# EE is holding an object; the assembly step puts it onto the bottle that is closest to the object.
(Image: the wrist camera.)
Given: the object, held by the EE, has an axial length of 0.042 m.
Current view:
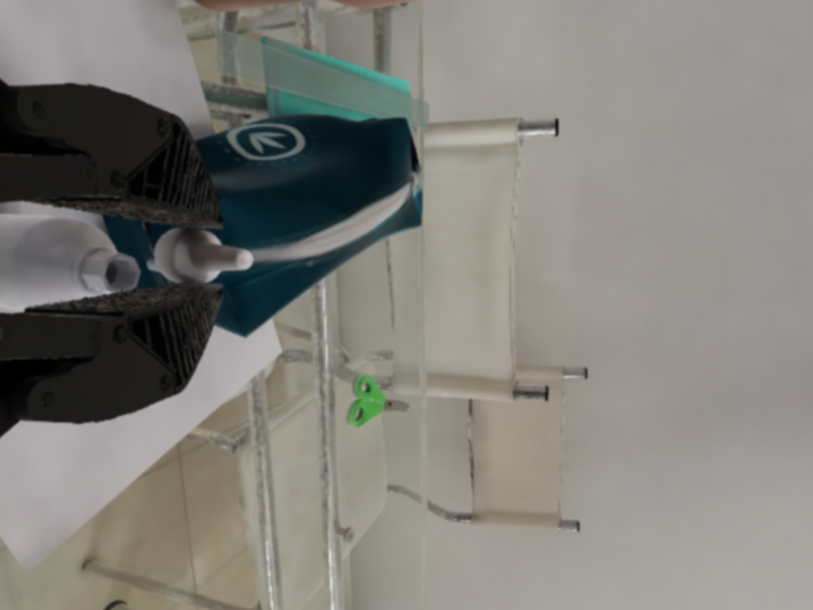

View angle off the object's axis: 25 degrees

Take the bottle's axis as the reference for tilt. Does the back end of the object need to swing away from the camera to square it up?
Yes
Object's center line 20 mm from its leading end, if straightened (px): (220, 258)
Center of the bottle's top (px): (121, 273)
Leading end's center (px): (180, 255)
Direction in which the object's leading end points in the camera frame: [-0.74, -0.09, 0.66]
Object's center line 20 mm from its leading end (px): (208, 257)
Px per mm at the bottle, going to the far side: 2.7

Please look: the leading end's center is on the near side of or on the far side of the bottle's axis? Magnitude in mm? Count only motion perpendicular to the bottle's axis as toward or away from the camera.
11.5 mm to the far side

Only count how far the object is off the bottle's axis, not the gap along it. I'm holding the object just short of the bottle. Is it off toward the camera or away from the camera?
It's off away from the camera.
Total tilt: 13 degrees
